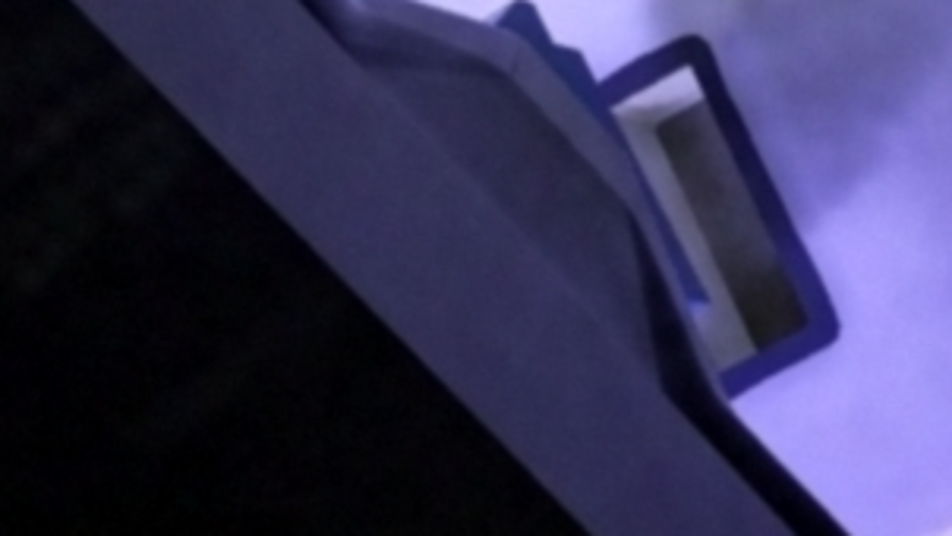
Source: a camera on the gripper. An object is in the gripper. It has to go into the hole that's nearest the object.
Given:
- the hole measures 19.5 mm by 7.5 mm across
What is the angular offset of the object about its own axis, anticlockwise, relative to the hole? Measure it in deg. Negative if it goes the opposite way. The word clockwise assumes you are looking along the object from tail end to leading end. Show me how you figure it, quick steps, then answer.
Across its leading end, its midline runs from (536, 75) to (667, 330)
Matched to the hole, that would run from (542, 71) to (661, 333)
So it's rolled about 3° anticlockwise
So: 3
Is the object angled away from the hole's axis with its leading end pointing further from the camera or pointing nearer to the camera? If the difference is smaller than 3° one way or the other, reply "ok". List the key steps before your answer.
If it were straight, the object would be seen about 23° from end-on
It's seen about 22° from end-on
Its tail end leans 23 - 22 = 1° nearer to the camera, so its leading end points further from the camera
So: ok
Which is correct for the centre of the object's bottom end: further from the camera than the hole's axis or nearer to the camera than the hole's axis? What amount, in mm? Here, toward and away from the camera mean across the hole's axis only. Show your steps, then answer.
Leading end at (601, 201), hole at (701, 217)
Gap along the axis ≈ 13.0 mm
Pushed straight in, it lands at (676, 214)
Its miss has a component of 24.3 px further from the camera
Scale that way ≈ 14.31 px/mm
Offset = 24.3 / 14.31 = 1.7 mm
So: Further, 1.7 mm
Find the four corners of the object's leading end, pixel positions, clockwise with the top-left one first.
(493, 102), (579, 48), (712, 304), (622, 356)
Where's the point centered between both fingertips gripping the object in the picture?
(464, 149)
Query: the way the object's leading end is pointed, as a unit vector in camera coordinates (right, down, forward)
[0.45, 0.08, 0.89]
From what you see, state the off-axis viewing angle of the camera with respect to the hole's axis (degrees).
21°
